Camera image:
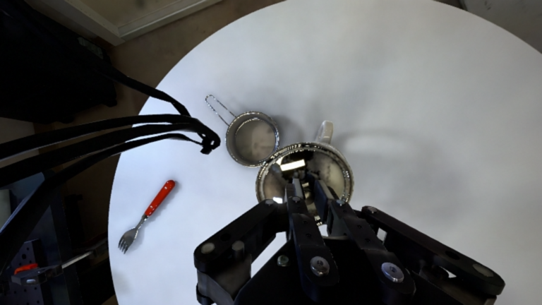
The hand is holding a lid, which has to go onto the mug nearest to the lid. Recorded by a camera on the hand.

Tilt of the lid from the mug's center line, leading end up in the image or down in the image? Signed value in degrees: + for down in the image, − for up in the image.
-20
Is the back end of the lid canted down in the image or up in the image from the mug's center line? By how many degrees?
down, 20 degrees
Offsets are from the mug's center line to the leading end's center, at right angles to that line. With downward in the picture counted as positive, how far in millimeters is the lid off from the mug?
+10.3 mm
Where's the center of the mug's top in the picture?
(316, 173)
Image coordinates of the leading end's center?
(303, 188)
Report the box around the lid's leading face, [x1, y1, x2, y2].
[261, 148, 346, 222]
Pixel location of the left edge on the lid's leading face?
(261, 189)
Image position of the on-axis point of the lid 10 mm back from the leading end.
(305, 193)
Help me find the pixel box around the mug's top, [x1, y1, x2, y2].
[284, 141, 349, 205]
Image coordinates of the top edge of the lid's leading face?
(305, 148)
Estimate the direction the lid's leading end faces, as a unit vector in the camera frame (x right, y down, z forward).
[0.03, -0.32, 0.95]
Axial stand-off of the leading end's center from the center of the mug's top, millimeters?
Unclear from nearly end-on: about 45 to 69 mm. A side view would help.
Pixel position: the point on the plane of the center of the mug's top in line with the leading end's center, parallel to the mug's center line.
(301, 181)
